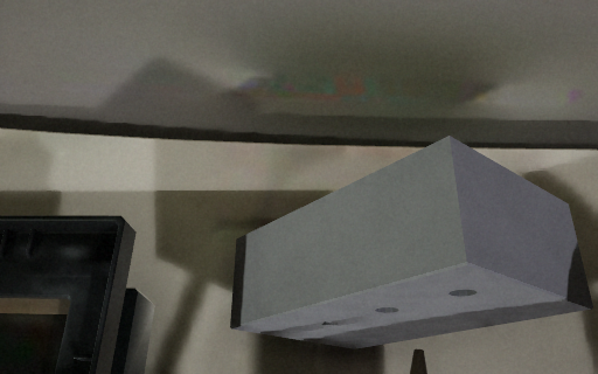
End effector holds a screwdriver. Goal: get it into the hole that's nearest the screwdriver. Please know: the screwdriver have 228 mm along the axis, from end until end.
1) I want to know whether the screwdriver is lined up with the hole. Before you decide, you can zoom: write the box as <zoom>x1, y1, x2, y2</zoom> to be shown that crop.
<zoom>360, 250, 480, 370</zoom>
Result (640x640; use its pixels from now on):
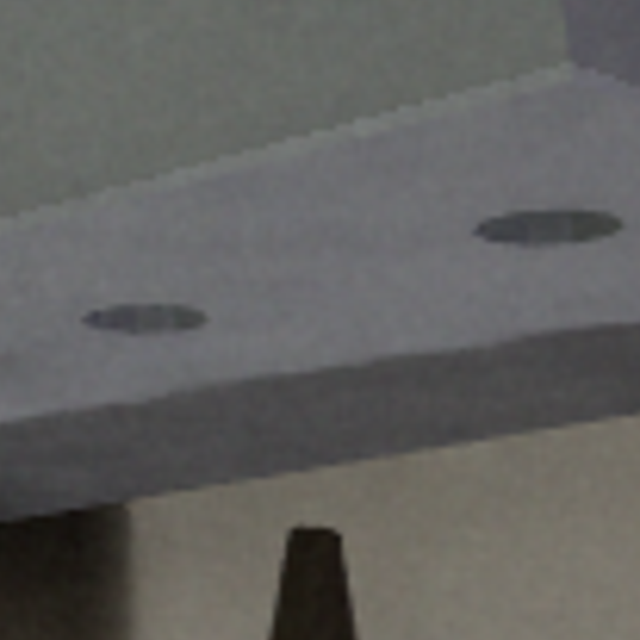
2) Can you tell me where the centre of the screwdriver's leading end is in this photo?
[314, 533]
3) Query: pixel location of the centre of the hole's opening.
[146, 319]
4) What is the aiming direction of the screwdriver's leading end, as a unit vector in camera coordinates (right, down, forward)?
[0.13, -0.83, 0.54]
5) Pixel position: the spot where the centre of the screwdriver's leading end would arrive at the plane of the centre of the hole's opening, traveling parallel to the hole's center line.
[294, 308]
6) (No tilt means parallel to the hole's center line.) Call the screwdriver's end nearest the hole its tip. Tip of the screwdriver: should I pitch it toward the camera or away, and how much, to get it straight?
Toward, 8°
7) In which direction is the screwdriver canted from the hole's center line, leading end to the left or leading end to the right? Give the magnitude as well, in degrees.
Right, 6 degrees
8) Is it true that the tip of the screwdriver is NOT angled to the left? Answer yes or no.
yes
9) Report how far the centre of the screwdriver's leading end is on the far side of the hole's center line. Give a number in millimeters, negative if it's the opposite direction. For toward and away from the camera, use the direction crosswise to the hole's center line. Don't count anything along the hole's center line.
-1
